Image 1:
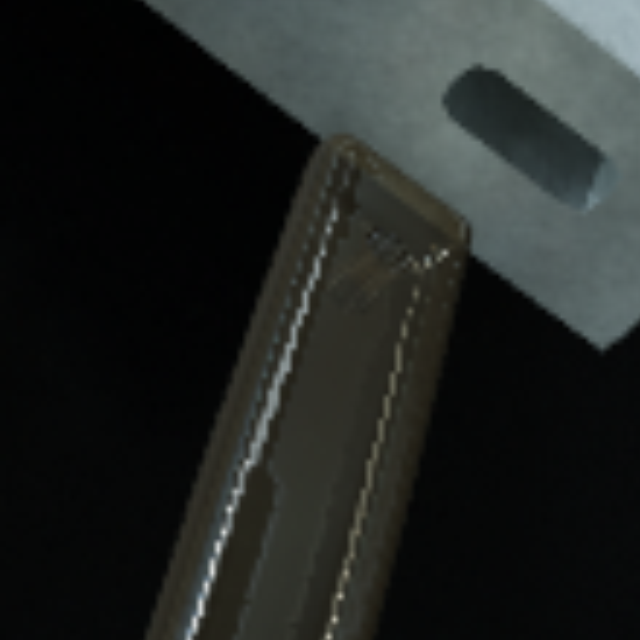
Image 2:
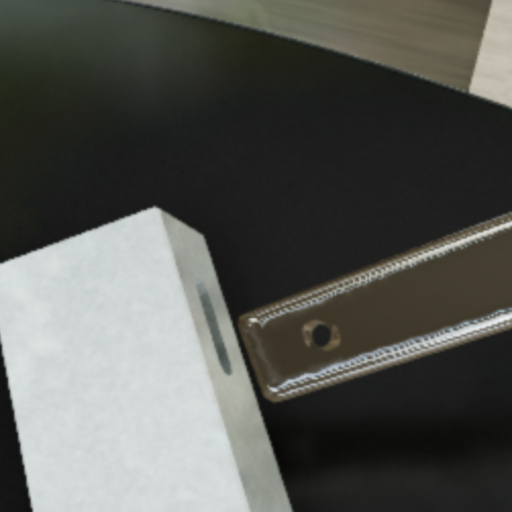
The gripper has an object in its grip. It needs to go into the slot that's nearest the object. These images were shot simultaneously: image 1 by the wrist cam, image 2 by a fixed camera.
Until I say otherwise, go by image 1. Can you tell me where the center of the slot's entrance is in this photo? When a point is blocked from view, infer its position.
(531, 139)

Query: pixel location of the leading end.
(392, 187)

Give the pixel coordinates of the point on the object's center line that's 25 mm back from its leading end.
(345, 353)

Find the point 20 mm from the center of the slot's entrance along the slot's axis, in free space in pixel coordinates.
(475, 281)

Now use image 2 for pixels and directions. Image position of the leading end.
(251, 360)

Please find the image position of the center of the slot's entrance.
(213, 325)

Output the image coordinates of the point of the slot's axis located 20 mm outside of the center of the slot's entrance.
(327, 290)

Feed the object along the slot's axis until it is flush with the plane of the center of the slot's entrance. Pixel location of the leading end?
(241, 362)

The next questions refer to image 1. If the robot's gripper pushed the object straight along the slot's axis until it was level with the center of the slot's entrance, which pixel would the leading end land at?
(398, 174)

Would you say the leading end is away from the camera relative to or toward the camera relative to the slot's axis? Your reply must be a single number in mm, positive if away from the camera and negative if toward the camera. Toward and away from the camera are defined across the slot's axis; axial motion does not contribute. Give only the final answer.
9.5

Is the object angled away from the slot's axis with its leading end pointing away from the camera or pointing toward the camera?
away

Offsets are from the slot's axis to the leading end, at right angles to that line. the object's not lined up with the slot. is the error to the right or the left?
to the left

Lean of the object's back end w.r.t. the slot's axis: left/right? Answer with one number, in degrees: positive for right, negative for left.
4.9

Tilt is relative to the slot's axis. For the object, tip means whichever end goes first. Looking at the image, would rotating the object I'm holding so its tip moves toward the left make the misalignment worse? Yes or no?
Yes
